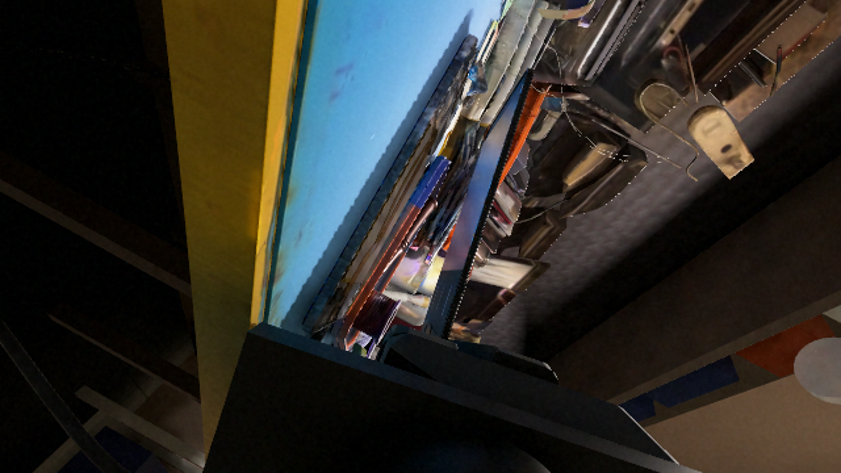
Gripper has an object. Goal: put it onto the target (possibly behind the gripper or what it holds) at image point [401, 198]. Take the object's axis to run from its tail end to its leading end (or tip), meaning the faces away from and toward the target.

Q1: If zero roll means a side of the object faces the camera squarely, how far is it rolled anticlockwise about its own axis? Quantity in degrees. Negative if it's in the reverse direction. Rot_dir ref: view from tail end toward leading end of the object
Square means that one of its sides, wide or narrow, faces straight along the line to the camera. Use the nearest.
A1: -10
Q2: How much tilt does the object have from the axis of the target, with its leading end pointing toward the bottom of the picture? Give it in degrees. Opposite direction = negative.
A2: 9
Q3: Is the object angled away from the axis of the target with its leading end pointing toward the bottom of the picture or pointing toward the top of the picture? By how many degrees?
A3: 9° down
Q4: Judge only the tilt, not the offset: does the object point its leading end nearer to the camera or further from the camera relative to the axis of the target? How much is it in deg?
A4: 4° nearer
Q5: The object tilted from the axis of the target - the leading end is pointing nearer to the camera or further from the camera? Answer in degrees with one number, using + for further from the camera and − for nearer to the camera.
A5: -4
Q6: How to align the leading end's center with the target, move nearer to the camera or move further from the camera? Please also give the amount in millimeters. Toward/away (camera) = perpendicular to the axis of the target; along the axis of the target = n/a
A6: Can't tell exactly from this view: somewhere between 18.0 mm nearer and 5.0 mm further. A closer look or another angle would help.
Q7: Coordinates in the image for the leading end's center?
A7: [461, 231]
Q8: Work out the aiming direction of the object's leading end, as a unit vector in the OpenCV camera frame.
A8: [-0.94, -0.33, -0.03]
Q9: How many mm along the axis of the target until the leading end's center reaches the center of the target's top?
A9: 38.4 mm
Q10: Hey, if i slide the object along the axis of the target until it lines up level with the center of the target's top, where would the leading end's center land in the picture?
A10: [400, 198]
